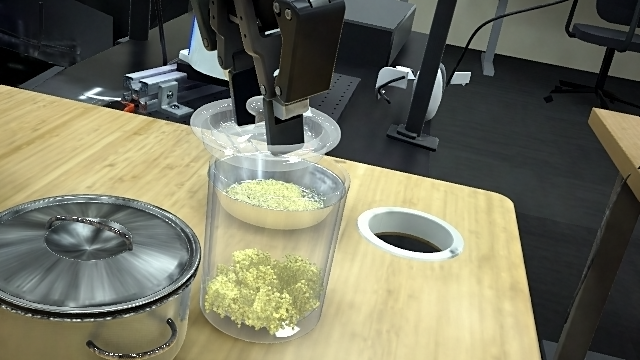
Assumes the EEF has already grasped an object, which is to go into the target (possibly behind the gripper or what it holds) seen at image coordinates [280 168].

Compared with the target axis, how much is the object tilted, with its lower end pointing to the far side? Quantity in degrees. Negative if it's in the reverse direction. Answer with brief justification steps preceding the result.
Lower end at x=264, y=146
10 mm back along its center line: x=266, y=131
If it were straight, that would be at x=266, y=130
The difference has a component of 0.2 px to the near side
At about 0.55 px/mm, that's 0.2 / 0.55 = 0.4 mm
Its top leans asin(0.4 / 10) = 2° that way, so its lower end points to the far side
Answer: 2
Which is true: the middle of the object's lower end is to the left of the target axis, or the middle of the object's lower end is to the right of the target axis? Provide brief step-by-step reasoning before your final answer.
Lower end at x=264, y=146, target at x=280, y=168
Gap along the axis ≈ 9.0 mm
Pushed straight in, it lands at x=262, y=159
Its miss has a component of 19.0 px left
Scale that way ≈ 1.63 px/mm
Offset = 19.0 / 1.63 = 11.7 mm
Answer: Left
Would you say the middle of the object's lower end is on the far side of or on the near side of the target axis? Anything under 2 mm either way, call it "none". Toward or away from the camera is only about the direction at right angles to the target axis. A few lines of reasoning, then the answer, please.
Lower end at x=264, y=146, target at x=280, y=168
Gap along the axis ≈ 9.0 mm
Pushed straight in, it lands at x=262, y=159
Its miss has a component of 6.1 px to the far side
Scale that way ≈ 0.61 px/mm
Offset = 6.1 / 0.61 = 10.0 mm
Answer: Far side
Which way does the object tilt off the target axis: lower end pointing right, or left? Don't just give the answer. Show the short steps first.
Lower end at x=264, y=146
10 mm back along its center line: x=266, y=131
If it were straight, that would be at x=266, y=130
The difference has a component of 0.7 px left
At about 1.65 px/mm, that's 0.7 / 1.65 = 0.4 mm
Its top leans asin(0.4 / 10) = 2° that way, so its lower end points right
Answer: Right
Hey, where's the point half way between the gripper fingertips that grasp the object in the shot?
x=269, y=137
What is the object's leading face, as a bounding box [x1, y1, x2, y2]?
[203, 123, 325, 172]
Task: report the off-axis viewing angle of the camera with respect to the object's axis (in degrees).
67°
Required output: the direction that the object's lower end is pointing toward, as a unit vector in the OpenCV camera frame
[-0.11, 0.89, 0.43]
